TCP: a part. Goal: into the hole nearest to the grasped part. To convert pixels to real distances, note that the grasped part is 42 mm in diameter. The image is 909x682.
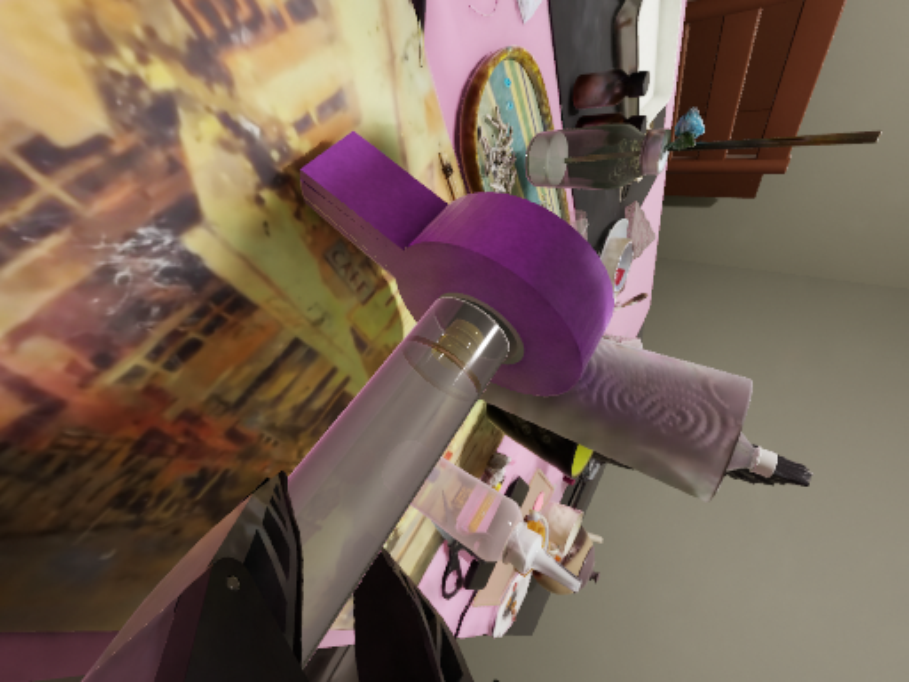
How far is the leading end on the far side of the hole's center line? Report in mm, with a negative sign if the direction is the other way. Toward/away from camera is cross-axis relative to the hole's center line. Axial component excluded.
-5.0
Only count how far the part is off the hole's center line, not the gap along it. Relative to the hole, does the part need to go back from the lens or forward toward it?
Back from the lens, 5.0 mm.
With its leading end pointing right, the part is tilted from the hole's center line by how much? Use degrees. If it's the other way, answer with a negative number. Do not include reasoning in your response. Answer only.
0
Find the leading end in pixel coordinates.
(469, 330)
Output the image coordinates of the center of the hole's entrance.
(478, 330)
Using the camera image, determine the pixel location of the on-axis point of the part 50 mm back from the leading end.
(405, 417)
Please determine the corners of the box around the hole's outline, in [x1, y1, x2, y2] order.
[442, 297, 517, 359]
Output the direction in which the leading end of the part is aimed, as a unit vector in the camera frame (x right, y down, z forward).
[0.54, -0.72, 0.42]
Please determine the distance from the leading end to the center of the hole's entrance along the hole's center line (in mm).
5.1 mm
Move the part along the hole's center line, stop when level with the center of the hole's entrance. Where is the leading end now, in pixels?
(475, 322)
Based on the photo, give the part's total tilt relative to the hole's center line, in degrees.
1 degree
